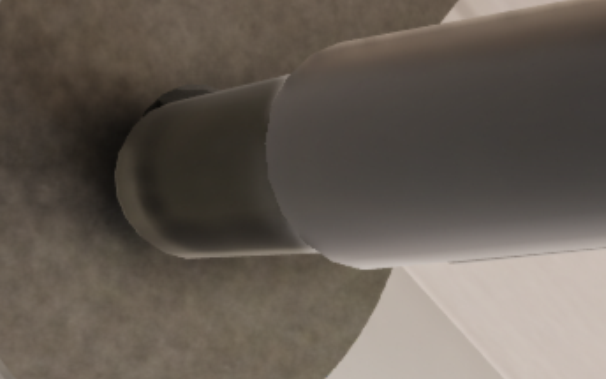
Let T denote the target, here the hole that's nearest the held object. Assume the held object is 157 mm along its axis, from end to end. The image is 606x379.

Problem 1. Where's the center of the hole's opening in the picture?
[197, 169]

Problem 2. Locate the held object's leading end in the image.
[173, 183]

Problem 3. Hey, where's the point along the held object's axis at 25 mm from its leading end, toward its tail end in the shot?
[321, 162]

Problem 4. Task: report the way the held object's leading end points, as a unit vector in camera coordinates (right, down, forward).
[-0.64, 0.09, 0.77]

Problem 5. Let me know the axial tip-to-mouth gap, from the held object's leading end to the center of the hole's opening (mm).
1.5

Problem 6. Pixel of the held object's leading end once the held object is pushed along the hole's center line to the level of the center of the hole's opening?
[162, 181]

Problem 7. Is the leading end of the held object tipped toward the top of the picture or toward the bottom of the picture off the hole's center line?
Down

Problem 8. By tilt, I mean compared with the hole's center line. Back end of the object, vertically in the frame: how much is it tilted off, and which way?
6.0°, up

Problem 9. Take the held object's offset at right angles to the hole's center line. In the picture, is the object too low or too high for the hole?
It's too low in the picture.

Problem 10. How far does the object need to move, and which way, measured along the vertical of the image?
1.3 mm toward the top

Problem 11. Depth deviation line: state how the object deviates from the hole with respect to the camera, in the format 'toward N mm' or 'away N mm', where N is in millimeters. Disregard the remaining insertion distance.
toward 3.3 mm

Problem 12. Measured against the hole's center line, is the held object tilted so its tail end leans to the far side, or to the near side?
Near side
